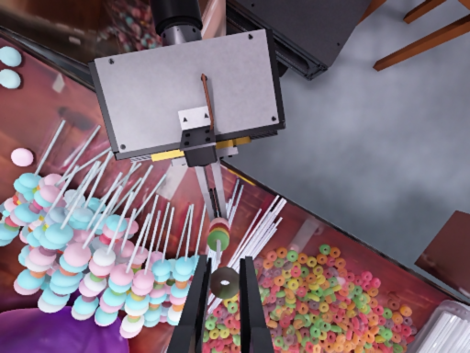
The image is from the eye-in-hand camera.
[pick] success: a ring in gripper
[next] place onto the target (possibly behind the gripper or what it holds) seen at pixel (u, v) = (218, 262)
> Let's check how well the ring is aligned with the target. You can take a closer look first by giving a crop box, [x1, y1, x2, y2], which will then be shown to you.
[190, 230, 290, 330]
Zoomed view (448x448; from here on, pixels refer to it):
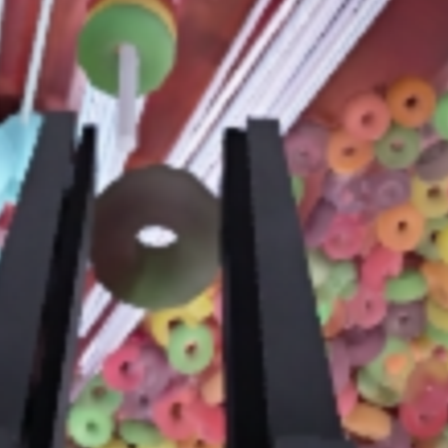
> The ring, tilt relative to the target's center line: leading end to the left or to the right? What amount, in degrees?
3 degrees right
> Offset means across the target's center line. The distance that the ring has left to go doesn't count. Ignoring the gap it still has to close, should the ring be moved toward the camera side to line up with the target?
No
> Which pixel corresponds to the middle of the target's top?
(126, 145)
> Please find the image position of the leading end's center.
(157, 217)
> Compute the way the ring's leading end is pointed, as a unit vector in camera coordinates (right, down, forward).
[-0.01, -0.18, 0.98]
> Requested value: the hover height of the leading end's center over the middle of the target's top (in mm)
23
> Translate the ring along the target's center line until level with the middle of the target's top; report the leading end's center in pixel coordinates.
(153, 128)
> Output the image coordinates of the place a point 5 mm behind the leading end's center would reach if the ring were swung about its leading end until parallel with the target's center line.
(158, 241)
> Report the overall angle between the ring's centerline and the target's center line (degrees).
3
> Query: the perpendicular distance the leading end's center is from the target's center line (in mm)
5
